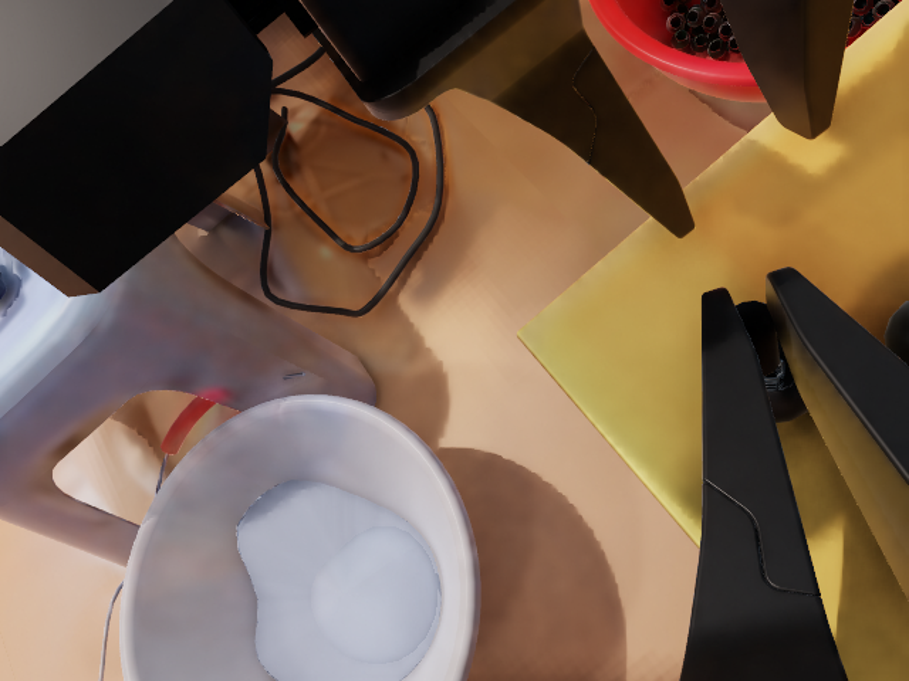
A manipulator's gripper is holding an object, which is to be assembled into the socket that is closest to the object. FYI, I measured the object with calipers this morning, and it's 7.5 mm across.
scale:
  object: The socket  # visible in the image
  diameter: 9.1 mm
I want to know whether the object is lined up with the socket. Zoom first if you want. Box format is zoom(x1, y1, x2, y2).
zoom(690, 270, 850, 430)
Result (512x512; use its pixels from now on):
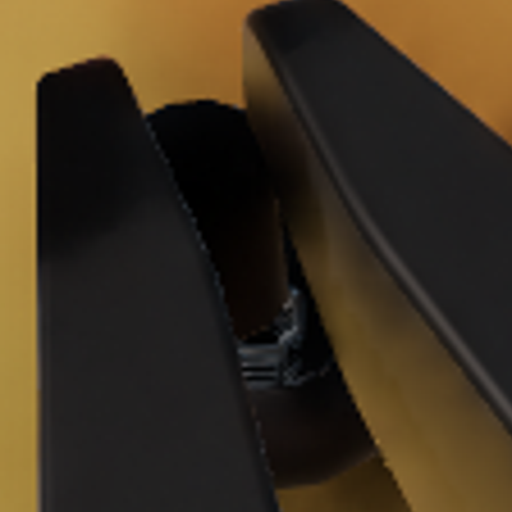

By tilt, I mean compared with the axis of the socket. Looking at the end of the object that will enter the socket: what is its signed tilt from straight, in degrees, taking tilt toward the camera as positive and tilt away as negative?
22°

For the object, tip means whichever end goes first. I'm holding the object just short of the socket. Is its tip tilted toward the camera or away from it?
Toward the camera.

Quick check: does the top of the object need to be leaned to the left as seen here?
No.

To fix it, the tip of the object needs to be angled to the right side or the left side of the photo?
It needs to be angled to the left side.

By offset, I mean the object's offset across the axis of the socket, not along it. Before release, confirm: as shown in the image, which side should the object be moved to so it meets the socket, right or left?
Right
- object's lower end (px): (215, 296)
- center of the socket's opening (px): (261, 308)
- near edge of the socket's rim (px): (264, 385)
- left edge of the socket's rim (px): (175, 309)
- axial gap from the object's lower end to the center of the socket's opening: 4.5 mm
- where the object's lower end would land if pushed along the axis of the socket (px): (216, 318)
